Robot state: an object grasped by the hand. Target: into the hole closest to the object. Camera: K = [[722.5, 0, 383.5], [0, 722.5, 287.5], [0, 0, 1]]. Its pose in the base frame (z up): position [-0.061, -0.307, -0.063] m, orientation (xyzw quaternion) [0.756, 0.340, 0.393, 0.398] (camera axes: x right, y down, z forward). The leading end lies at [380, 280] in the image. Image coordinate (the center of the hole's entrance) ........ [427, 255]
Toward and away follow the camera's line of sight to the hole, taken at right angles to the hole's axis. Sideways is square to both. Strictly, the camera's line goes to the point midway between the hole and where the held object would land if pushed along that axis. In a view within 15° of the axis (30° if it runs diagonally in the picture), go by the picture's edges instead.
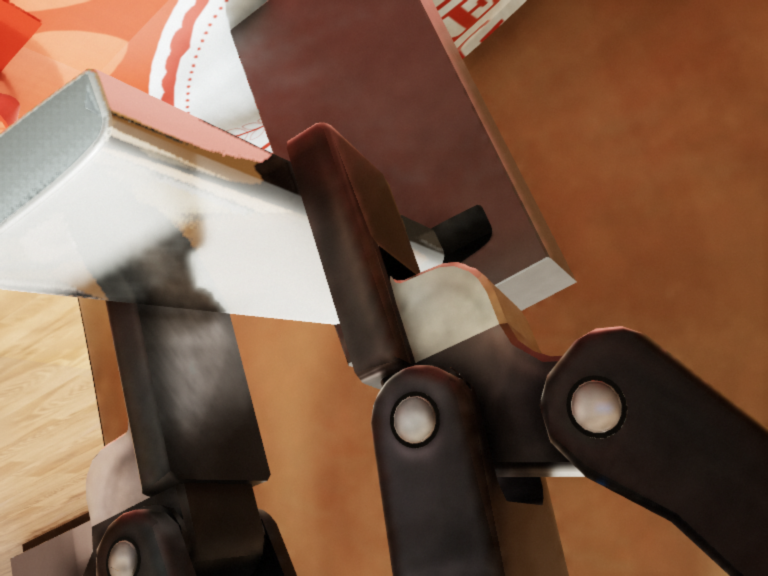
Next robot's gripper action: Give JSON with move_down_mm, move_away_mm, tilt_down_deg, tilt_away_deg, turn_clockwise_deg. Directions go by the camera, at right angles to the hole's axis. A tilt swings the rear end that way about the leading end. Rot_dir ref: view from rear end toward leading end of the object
{"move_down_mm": -9.4, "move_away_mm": -1.9, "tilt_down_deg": -4, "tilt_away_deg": 6, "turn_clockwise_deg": 0}

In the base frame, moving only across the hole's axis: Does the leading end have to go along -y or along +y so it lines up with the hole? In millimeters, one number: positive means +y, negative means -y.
8.6

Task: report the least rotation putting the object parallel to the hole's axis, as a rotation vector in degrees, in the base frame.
[0, -7, 0]

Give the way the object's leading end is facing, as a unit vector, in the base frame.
[0.99, 0.00, -0.12]

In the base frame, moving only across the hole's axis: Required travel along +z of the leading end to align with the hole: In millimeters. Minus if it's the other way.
-4.2

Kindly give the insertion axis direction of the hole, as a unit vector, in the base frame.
[1.00, 0.00, 0.00]
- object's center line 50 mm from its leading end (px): [242, 245]
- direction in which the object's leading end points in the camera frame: [0.42, 0.10, 0.90]
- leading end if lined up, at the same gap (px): [407, 244]
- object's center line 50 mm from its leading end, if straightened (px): [230, 211]
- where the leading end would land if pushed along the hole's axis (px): [401, 289]
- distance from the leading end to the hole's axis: 9.6 mm
